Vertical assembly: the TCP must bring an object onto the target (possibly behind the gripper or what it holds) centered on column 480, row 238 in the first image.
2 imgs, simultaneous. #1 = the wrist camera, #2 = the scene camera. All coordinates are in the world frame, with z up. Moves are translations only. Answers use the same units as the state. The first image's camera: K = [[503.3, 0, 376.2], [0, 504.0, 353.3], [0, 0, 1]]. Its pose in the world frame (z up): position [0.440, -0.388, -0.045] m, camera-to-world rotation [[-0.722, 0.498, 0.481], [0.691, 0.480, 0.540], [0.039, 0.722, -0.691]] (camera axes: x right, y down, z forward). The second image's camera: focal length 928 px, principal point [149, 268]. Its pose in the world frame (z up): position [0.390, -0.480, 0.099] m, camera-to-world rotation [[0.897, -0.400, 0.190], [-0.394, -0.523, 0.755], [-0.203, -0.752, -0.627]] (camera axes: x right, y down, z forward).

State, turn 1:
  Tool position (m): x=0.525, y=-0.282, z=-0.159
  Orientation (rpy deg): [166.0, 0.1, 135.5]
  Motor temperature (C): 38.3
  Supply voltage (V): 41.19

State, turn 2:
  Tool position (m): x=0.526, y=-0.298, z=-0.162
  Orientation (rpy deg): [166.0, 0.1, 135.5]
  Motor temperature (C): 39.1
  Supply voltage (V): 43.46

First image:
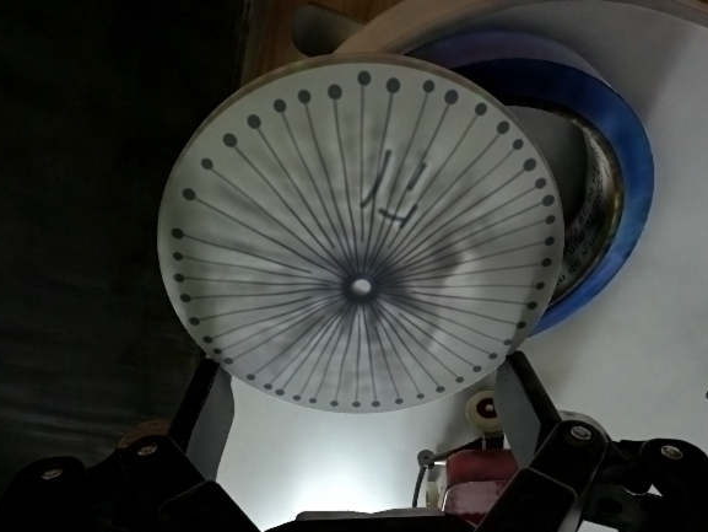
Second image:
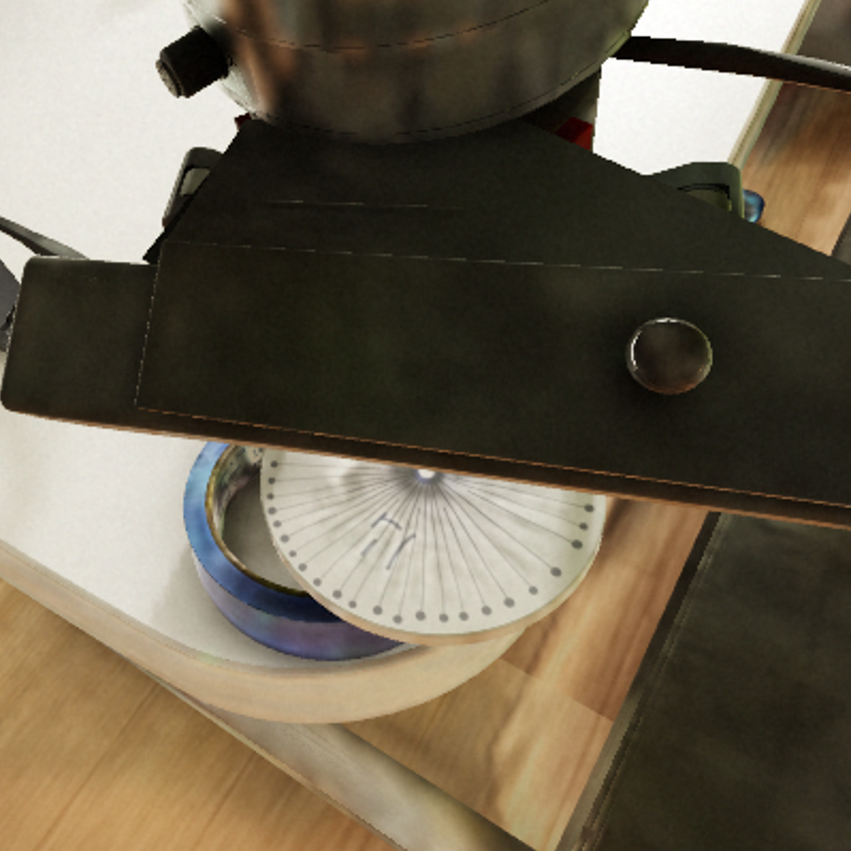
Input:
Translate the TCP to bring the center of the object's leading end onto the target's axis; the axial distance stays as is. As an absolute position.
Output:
x=0.501, y=-0.274, z=-0.162
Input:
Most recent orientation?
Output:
[166.0, 0.1, 135.5]
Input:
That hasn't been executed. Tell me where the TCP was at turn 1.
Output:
x=0.525, y=-0.282, z=-0.159
